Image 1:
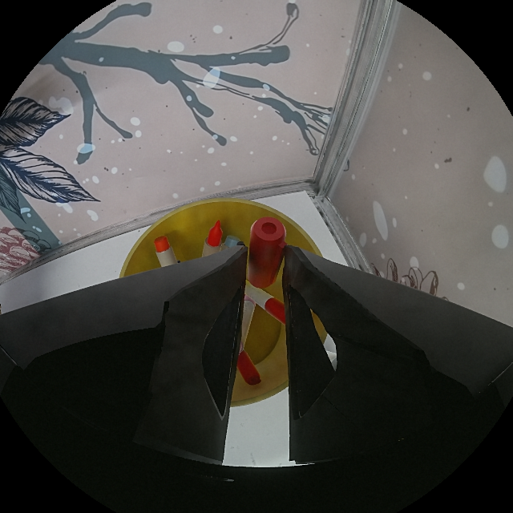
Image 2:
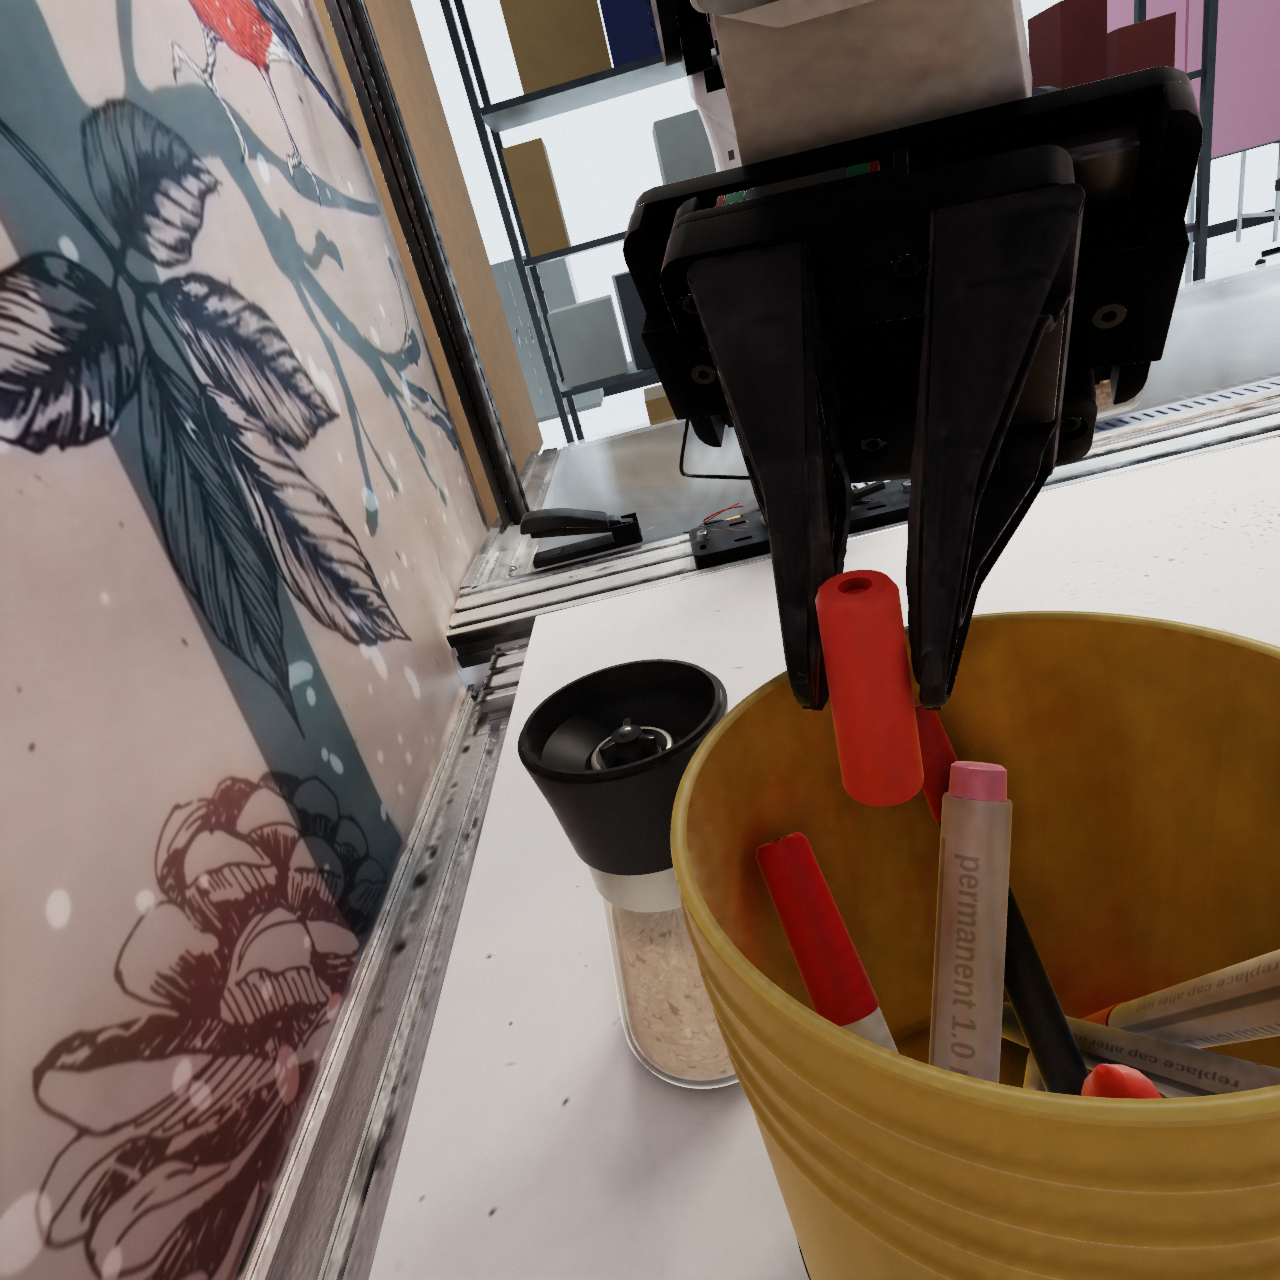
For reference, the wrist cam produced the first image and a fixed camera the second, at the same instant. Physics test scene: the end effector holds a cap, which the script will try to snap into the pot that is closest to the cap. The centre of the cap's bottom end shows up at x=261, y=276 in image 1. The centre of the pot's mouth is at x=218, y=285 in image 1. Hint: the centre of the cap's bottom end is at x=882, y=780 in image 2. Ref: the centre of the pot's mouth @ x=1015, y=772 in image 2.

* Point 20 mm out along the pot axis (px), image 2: x=1009, y=669
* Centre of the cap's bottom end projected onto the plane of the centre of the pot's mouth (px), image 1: x=260, y=277
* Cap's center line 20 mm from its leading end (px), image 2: x=869, y=684
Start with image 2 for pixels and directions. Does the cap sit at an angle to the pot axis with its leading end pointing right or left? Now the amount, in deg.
0°
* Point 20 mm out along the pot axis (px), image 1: x=212, y=268
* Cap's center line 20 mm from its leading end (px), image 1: x=264, y=255
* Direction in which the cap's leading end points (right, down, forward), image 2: [0.25, 0.85, 0.46]
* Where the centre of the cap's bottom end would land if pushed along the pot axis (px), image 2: x=884, y=790
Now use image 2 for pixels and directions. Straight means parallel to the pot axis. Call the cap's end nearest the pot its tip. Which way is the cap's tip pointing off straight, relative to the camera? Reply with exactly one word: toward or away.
away
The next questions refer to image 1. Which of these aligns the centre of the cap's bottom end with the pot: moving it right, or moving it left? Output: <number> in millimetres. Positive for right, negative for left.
-21.4
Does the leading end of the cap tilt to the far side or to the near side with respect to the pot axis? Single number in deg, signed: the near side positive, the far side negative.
3
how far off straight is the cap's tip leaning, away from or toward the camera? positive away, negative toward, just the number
-3°
